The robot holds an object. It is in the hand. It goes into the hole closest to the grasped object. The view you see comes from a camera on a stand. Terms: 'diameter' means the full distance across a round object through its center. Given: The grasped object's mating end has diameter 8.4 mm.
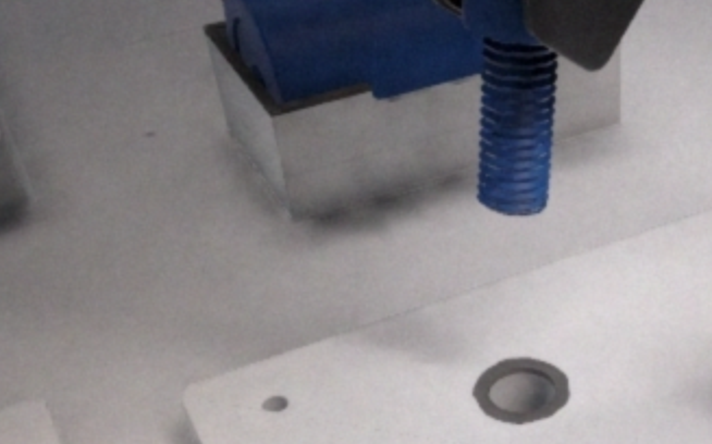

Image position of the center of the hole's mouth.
(521, 389)

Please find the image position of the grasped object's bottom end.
(512, 202)

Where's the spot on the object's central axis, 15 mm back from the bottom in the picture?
(520, 75)

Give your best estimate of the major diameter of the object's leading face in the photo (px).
71 px

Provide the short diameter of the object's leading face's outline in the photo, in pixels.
30 px

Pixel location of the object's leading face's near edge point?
(514, 218)

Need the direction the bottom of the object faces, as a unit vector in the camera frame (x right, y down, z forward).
[-0.09, 0.81, 0.57]

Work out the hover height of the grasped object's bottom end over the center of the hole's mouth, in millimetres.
26 mm

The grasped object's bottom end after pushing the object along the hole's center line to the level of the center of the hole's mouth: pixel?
(523, 374)

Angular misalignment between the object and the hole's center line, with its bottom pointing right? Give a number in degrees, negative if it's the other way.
-6.7

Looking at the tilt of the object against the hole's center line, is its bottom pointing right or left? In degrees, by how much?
Left, 6.7°

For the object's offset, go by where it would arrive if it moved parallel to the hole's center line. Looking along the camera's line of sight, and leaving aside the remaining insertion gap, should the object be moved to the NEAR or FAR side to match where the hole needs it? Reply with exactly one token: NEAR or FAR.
NEAR

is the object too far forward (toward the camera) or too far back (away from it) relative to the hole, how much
too far back, 3 mm

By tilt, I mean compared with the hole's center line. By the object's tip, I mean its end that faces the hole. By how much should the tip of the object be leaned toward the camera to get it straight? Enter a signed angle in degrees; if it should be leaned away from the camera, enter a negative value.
-7.2°

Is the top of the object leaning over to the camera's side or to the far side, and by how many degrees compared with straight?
To the far side, 7.2 degrees.
